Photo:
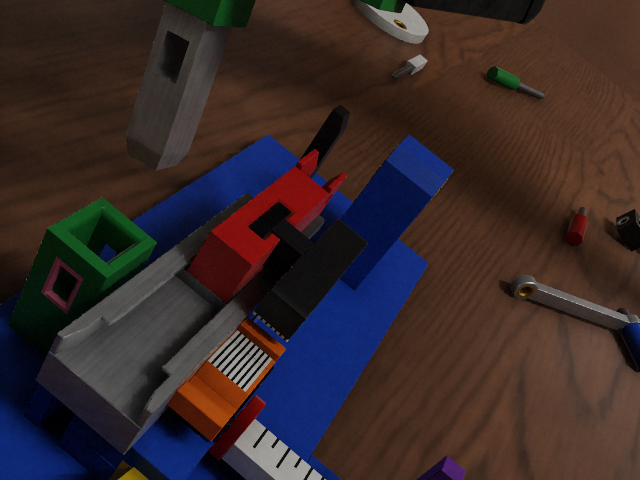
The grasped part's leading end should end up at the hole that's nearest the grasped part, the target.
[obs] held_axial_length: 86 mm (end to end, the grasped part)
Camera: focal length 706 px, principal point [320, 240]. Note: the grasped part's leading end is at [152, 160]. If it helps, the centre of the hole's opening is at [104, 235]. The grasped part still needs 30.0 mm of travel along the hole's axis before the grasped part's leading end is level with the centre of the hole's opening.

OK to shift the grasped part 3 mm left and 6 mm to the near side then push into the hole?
No. Tilt the grasped part's back end 7° right and 14° to the near side, pivoting on its lower end. Turn it 5° counterclockwise, as seen from its back end. Then make that move, and slide it straight in.
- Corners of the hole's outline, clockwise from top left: [67, 229], [101, 209], [140, 240], [107, 262]
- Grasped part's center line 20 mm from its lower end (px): [172, 99]
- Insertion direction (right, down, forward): [-0.49, 0.66, 0.57]
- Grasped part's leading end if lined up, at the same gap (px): [137, 167]
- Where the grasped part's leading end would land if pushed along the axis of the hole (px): [119, 227]
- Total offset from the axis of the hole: 7 mm
